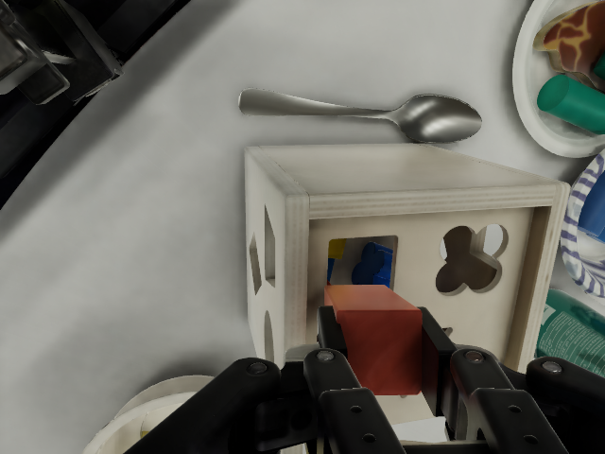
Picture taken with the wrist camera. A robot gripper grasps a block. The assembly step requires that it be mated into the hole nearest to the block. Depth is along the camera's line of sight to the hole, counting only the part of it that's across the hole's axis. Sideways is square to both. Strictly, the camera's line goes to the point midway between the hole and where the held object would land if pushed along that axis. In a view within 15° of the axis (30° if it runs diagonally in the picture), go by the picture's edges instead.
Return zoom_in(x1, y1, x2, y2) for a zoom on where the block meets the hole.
zoom_in(200, 124, 530, 454)
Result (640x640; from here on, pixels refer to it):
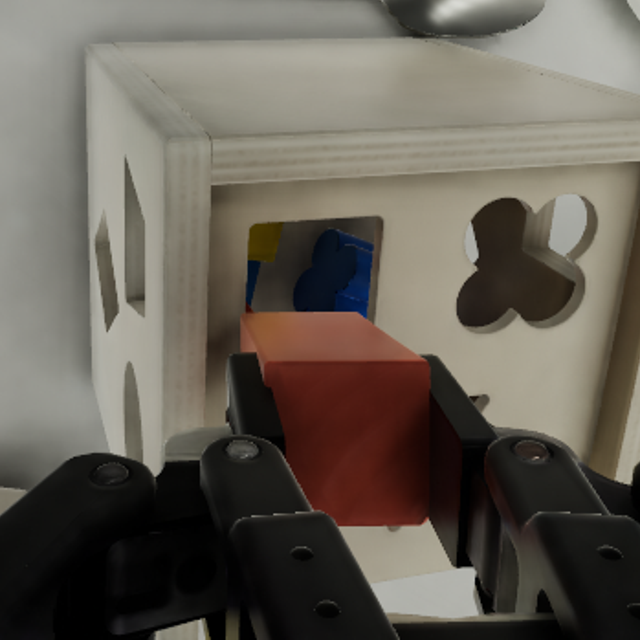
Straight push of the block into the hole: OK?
No. Tilt the block's tail end 22° to the far side, pivoting on its leading end. Move the block 15.6 mm right and 10.6 mm to the near side. Then guide it straight in.
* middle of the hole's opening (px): (313, 285)
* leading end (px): (300, 370)
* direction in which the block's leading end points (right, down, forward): [-0.02, -0.01, 1.00]
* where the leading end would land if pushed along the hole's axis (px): (287, 352)
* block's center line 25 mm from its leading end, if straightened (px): (340, 428)
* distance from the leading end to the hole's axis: 18.8 mm
